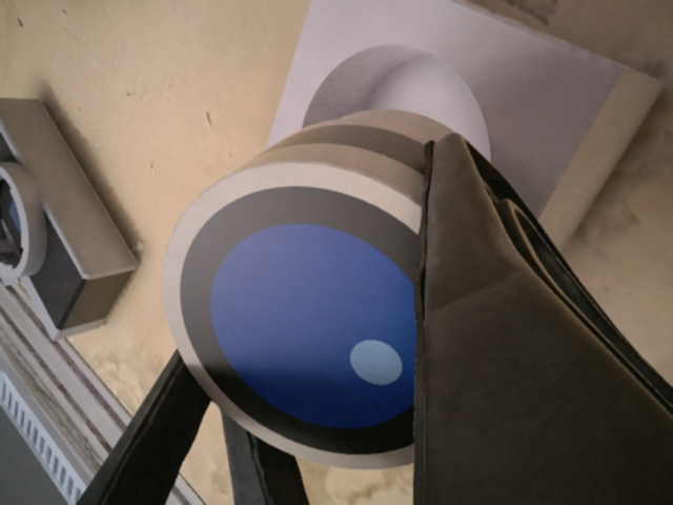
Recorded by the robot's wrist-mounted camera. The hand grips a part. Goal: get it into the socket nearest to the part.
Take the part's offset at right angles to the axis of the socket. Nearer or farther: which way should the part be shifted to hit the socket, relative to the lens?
Farther
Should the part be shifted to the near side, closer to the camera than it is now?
No
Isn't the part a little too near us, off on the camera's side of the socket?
Yes
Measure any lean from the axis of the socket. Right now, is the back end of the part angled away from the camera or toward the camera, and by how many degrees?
Toward the camera, 16 degrees
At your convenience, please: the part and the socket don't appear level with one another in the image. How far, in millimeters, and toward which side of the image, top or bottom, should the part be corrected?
Toward the top, 13.6 mm
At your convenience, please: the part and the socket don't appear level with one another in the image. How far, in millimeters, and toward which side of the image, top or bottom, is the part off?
Toward the bottom, 13.6 mm
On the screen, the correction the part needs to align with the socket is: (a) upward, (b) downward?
(a) upward
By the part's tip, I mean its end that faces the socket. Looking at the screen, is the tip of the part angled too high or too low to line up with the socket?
Too high
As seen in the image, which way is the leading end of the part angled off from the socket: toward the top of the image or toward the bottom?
top
